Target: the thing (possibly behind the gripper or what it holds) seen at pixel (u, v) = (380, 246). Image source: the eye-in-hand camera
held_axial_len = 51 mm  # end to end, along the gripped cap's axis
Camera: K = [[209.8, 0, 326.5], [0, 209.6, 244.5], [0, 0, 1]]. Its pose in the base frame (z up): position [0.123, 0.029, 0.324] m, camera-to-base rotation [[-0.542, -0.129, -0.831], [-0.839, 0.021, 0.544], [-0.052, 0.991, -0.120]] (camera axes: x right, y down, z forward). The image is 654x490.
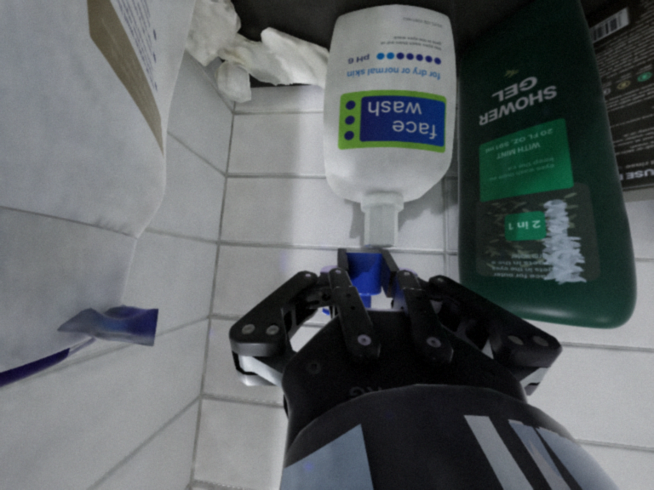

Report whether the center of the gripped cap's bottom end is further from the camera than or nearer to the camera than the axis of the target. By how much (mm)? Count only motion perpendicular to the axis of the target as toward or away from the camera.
Can't tell exactly from this view: probably between 2.0 mm nearer and 22.0 mm further. I'd look again from closer, or from another side.
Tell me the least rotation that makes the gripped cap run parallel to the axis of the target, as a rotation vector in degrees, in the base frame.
[1, 5, 0]
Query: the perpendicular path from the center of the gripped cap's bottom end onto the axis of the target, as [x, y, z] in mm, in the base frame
[-1.1, -13.7, 0.0]
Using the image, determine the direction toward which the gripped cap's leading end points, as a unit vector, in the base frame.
[0.08, -0.02, -1.00]
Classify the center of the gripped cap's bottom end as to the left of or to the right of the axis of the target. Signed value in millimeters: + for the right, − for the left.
-13.2
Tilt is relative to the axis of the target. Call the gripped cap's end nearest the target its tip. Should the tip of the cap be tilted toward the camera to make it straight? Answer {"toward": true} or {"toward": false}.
{"toward": false}
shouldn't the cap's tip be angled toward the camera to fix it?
no
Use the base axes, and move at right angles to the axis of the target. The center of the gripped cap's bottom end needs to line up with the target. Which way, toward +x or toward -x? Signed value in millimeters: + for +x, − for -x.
-1.1
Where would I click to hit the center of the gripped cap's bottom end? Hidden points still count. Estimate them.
[363, 252]
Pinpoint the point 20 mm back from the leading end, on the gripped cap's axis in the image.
[362, 278]
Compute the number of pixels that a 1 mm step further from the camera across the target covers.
0.2
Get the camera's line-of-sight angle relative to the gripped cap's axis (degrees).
90
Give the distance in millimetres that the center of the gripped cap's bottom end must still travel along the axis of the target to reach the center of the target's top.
5.4 mm
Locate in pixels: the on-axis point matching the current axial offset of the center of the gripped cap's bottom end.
[380, 253]
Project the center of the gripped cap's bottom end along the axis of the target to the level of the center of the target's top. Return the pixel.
[363, 246]
